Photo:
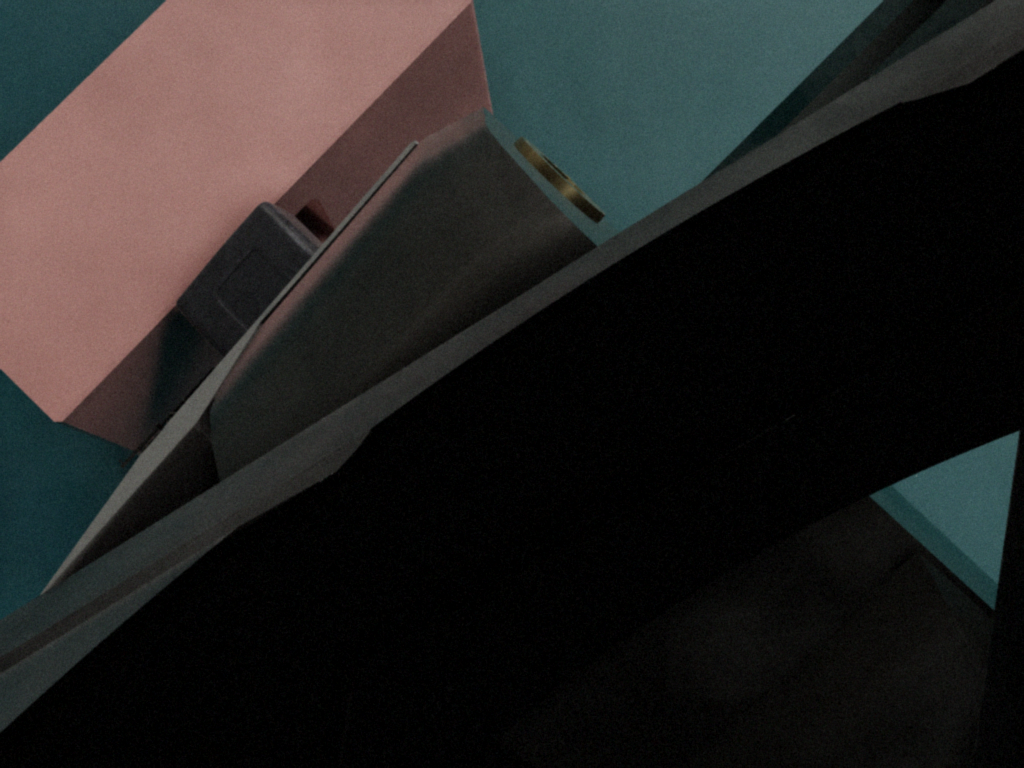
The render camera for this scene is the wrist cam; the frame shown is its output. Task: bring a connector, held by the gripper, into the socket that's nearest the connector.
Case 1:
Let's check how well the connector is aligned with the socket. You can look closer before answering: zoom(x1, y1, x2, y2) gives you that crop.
zoom(20, 0, 510, 490)
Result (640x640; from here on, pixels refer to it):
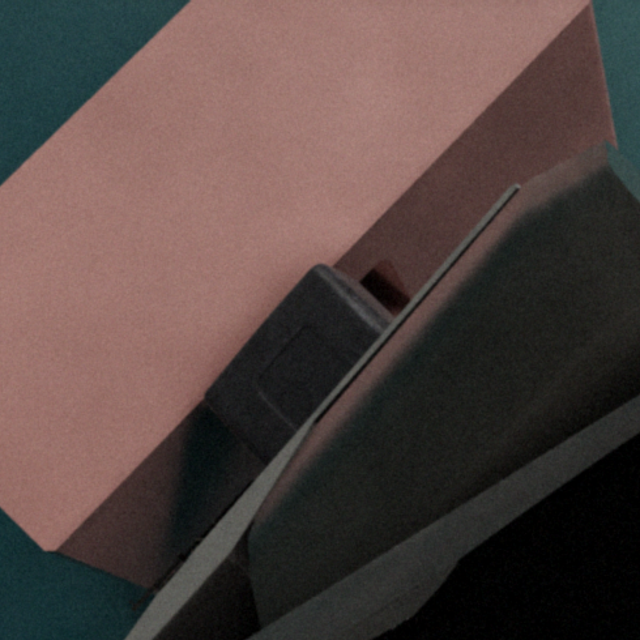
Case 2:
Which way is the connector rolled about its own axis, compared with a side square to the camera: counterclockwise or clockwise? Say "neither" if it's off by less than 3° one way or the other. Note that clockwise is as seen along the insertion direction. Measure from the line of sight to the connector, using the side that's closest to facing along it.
Counterclockwise
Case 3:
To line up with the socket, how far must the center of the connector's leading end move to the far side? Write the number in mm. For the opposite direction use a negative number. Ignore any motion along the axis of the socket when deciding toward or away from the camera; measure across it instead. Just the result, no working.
14.1
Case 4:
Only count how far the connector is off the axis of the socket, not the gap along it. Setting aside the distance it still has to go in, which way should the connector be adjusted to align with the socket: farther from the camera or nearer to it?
Farther
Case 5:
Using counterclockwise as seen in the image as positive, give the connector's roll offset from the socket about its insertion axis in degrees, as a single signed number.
14
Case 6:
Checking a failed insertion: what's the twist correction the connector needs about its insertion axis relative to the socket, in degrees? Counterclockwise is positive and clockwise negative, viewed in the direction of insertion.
-14°
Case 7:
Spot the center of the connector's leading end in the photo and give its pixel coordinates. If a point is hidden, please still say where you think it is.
[278, 335]
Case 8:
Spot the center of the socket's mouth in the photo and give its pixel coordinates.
[329, 355]
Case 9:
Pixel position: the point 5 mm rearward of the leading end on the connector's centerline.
[312, 370]
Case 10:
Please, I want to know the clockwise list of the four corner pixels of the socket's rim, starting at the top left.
[385, 253], [416, 303], [276, 449], [231, 412]
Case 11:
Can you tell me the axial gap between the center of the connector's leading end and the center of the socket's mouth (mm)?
1.4 mm
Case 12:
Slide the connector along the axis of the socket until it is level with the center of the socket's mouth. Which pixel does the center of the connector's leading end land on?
[268, 326]
